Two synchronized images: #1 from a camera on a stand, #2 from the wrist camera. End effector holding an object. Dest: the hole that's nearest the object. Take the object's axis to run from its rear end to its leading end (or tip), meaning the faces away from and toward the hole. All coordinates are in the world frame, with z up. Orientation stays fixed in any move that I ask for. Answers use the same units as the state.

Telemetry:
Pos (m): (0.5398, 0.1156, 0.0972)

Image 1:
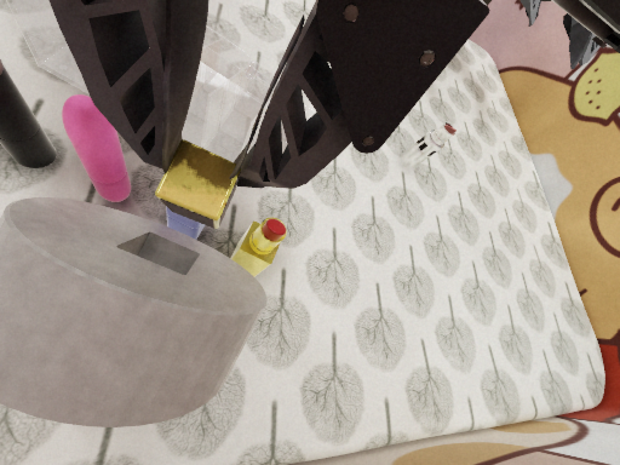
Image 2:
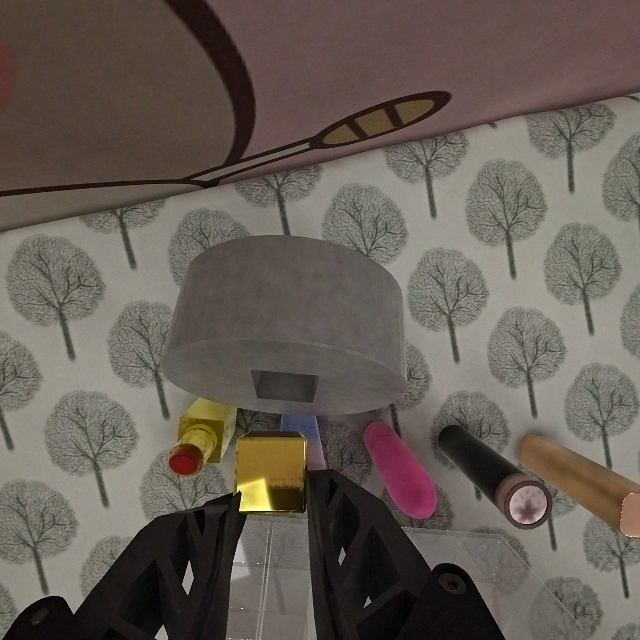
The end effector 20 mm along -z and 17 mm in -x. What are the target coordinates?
(0.5228, 0.1156, 0.0772)
